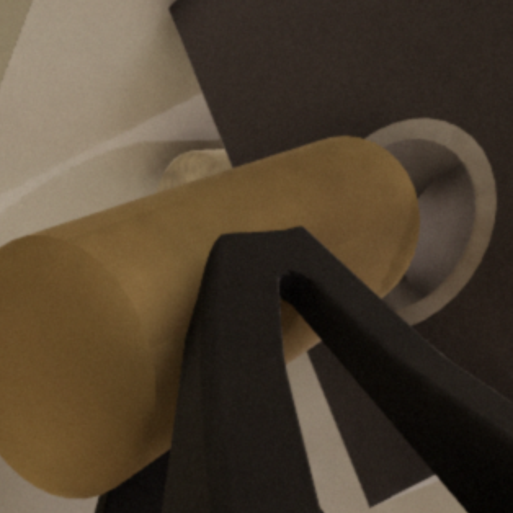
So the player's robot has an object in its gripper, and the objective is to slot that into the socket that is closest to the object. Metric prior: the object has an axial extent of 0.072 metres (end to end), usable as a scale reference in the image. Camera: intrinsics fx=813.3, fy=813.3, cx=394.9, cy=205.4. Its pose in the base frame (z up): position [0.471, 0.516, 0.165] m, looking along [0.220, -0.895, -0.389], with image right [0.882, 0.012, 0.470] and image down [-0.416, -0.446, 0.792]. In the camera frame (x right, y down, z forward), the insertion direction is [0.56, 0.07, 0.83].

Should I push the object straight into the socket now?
Not yet. Tilt the object's tail end 18.4 degrees toward the top of the picture and 5.5 degrees away from the viewer, pivoting on its leading end. Shift the object 1.0 mm toward the top of the picture. Then push it straight in.

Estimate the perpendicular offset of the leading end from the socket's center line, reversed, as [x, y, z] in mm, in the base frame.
[0.8, 0.7, -0.5]

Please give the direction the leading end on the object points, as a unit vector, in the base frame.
[0.71, -0.63, -0.30]

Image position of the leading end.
(339, 226)

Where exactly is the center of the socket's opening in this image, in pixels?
(392, 226)

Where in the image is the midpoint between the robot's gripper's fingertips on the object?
(208, 290)

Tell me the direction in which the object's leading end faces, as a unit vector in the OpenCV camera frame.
[0.48, -0.25, 0.84]

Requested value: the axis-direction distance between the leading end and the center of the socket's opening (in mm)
18.6

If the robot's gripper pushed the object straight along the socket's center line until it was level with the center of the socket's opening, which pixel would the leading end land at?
(390, 231)

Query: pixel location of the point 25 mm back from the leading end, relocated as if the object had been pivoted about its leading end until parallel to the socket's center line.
(253, 219)
